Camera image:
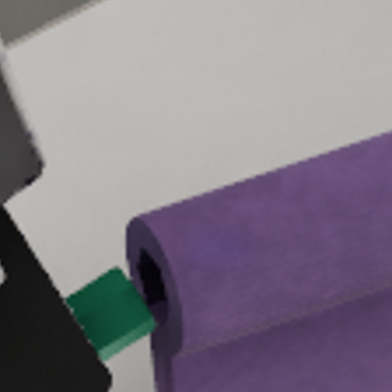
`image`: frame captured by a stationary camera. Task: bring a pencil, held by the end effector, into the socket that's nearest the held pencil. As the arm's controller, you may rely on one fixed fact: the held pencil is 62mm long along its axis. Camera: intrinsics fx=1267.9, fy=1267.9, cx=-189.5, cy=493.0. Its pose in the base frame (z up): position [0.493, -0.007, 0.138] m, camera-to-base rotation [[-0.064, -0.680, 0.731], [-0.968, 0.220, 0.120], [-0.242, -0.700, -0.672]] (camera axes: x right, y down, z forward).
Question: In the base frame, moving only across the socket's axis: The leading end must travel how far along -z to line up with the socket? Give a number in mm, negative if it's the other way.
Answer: -1
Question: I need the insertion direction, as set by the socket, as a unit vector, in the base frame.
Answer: [0.14, -0.99, 0.00]
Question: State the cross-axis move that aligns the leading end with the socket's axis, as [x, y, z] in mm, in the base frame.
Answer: [-0.1, 0.0, 0.5]
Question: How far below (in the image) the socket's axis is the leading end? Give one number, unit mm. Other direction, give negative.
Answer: 0
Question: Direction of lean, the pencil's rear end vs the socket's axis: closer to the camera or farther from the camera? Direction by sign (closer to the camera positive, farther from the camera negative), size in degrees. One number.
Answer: -11
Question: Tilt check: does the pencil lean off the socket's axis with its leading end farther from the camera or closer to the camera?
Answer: closer
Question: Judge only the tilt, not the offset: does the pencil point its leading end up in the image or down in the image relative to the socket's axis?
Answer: up
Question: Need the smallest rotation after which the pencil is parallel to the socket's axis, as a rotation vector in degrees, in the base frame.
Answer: [18, 3, -1]
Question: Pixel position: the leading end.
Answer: [137, 296]
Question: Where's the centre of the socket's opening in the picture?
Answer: [153, 287]
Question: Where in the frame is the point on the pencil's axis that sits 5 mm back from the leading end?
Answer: [98, 321]
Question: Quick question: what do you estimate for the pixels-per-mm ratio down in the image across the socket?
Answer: 9.2
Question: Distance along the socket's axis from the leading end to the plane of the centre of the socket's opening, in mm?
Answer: 2 mm
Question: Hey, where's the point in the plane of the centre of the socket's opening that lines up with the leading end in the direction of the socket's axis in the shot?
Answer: [153, 290]
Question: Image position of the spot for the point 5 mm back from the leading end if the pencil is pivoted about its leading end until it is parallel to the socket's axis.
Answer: [94, 310]
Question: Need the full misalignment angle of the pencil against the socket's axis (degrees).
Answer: 18°
